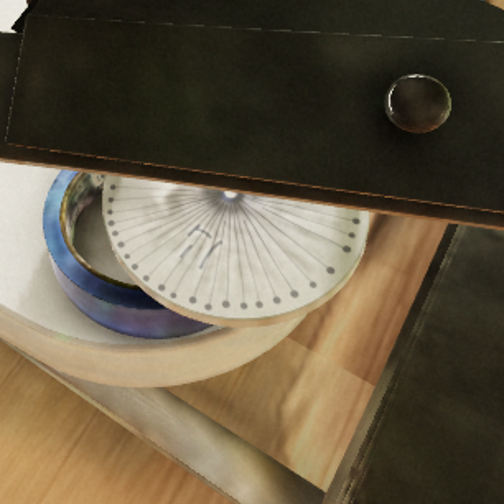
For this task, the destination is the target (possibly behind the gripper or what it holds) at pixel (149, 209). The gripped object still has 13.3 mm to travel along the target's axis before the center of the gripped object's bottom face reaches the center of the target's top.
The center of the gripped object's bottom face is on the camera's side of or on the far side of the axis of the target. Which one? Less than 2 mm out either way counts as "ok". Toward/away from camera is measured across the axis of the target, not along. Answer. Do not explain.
camera's side
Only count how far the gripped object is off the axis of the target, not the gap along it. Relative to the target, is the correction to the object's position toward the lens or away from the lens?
Away from the lens
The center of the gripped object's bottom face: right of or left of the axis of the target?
right
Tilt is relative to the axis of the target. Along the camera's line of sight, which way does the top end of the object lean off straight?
Toward the camera
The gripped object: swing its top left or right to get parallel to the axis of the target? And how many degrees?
2 deg right
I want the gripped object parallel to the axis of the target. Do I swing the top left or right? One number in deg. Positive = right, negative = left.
2
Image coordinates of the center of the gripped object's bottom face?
(229, 204)
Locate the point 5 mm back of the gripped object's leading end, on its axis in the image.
(228, 198)
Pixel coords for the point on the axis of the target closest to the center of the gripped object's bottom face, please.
(146, 190)
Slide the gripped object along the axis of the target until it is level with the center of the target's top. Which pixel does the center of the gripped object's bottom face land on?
(229, 223)
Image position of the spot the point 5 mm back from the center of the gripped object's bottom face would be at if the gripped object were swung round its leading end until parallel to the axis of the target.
(228, 197)
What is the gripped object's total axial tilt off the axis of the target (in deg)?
5
